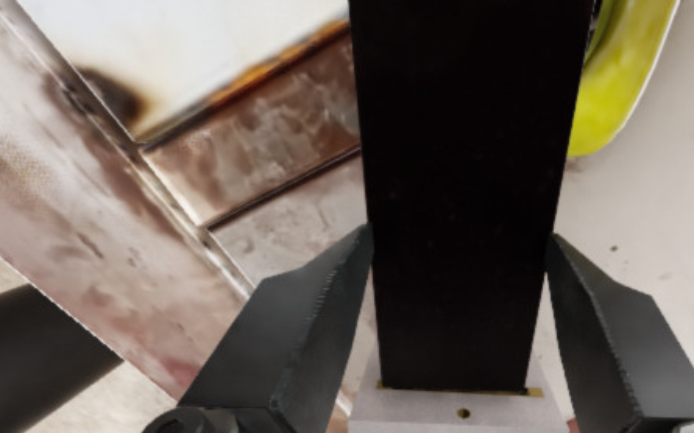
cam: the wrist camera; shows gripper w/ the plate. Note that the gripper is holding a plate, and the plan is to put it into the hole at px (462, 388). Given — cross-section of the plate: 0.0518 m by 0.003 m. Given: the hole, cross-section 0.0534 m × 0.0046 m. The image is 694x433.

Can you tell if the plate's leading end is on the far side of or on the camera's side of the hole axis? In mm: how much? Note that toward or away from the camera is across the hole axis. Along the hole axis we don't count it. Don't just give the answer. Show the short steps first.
Leading end at (453, 387), hole at (462, 388)
Gap along the axis ≈ 4.2 mm
Pushed straight in, it lands at (452, 396)
Its miss has a component of 9.3 px towards the camera
Scale that way ≈ 1.8 px/mm
Offset = 9.3 / 1.8 = 5.2 mm
Final answer: 5.2 mm to the camera's side
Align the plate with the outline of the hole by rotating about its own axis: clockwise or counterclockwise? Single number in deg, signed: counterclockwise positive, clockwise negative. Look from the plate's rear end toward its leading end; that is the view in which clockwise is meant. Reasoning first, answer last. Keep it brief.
Across its leading end, its midline runs from (382, 385) to (523, 390)
Matched to the hole, that would run from (381, 387) to (522, 388)
So it's rolled about 2° clockwise
Final answer: 2
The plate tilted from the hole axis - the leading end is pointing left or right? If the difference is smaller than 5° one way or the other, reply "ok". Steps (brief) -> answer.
Leading end at (453, 387)
50 mm back along its center line: (459, 257)
If it were straight, that would be at (469, 257)
The difference has a component of 10.3 px left
At about 3.39 px/mm, that's 10.3 / 3.39 = 3.0 mm
Its rear end leans asin(3.0 / 50) = 3° that way, so its leading end points right
Final answer: ok
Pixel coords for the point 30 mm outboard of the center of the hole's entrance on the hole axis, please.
(471, 321)
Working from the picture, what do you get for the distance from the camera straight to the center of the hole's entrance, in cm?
12.9 cm
